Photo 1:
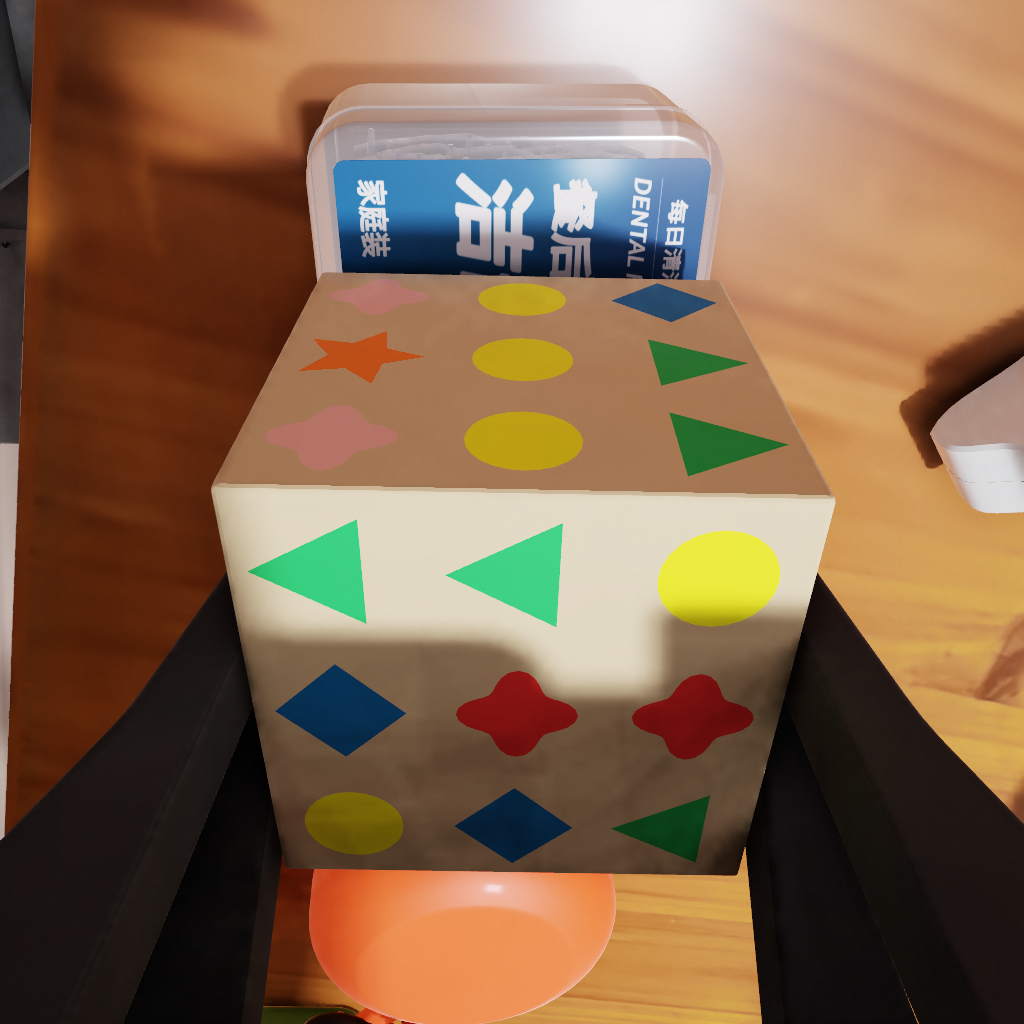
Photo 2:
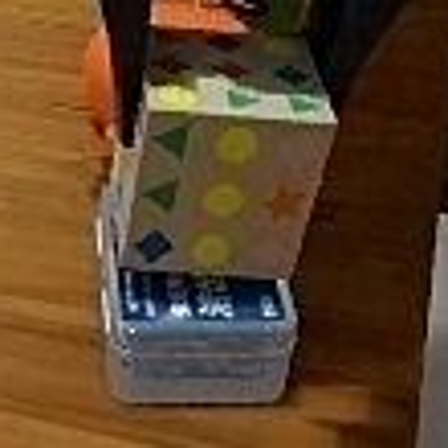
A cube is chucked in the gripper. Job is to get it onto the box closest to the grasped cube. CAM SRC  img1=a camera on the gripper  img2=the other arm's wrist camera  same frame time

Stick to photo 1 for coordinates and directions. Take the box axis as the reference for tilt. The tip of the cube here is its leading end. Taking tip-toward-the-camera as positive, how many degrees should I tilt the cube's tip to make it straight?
2 degrees
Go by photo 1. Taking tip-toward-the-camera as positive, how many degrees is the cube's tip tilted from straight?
-2 degrees
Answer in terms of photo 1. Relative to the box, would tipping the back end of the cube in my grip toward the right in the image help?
Yes
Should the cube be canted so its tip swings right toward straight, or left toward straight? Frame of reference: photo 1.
Left
